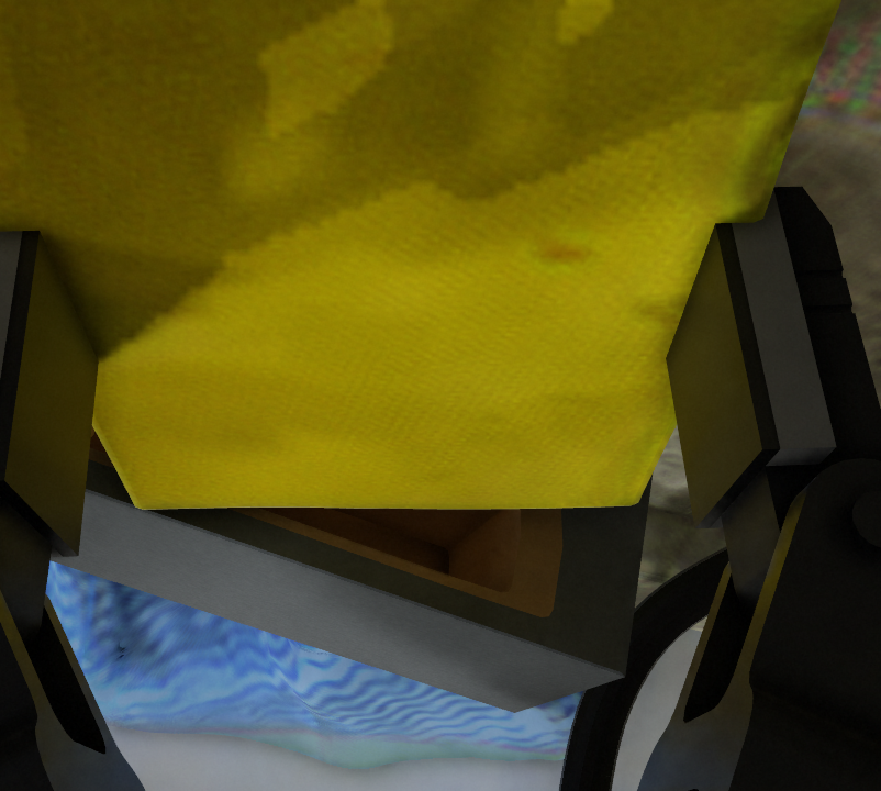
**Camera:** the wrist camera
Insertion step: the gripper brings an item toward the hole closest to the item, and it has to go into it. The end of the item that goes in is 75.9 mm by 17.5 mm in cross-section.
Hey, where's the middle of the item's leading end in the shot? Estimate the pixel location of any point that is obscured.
[386, 468]
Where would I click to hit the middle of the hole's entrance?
[308, 472]
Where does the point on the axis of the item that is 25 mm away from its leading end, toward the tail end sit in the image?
[384, 375]
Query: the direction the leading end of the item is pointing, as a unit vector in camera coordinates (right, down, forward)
[-0.02, 0.55, 0.84]
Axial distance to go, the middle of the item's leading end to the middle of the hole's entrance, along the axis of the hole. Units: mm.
15.4 mm
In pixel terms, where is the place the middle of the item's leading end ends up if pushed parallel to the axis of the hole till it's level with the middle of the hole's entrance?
[359, 499]
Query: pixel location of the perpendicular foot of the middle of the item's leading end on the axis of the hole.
[331, 438]
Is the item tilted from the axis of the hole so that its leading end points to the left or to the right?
right
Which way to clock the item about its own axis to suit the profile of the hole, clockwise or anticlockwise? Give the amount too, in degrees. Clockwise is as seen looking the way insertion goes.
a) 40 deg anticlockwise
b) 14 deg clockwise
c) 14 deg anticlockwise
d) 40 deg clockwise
b
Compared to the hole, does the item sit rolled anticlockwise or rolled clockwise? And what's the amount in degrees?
14 deg anticlockwise
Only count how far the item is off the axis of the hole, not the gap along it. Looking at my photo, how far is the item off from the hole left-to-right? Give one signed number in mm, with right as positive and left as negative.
+8.8 mm
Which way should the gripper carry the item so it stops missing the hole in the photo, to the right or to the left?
It should carry it to the left.
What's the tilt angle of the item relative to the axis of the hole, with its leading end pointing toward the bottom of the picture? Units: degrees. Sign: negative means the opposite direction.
8
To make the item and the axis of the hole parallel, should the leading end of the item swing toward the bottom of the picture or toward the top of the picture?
up
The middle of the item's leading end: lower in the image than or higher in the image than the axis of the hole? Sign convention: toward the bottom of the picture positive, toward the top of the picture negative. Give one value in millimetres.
3.7
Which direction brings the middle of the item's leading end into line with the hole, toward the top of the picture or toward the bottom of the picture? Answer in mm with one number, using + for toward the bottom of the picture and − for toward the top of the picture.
-3.7
